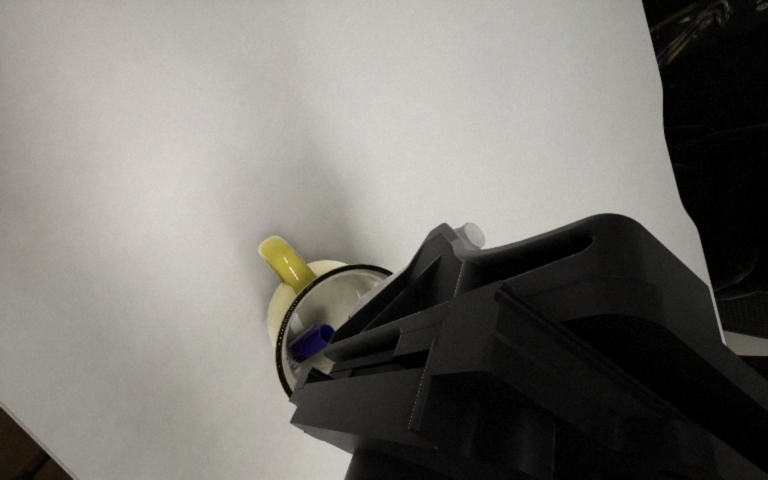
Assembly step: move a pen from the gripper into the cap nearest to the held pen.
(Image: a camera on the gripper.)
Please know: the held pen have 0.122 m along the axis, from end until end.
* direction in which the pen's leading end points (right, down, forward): [-0.53, 0.48, 0.70]
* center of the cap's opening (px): (327, 334)
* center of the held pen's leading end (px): (349, 319)
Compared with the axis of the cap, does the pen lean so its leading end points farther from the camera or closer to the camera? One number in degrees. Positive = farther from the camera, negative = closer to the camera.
15
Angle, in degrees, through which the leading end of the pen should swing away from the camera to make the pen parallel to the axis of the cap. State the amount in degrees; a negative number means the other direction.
-15
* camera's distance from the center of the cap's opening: 25.2 cm
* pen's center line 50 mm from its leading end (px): (387, 293)
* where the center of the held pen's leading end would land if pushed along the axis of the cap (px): (330, 332)
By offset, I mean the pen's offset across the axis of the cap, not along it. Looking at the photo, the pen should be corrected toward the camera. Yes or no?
Yes
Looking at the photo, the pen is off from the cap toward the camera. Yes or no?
No
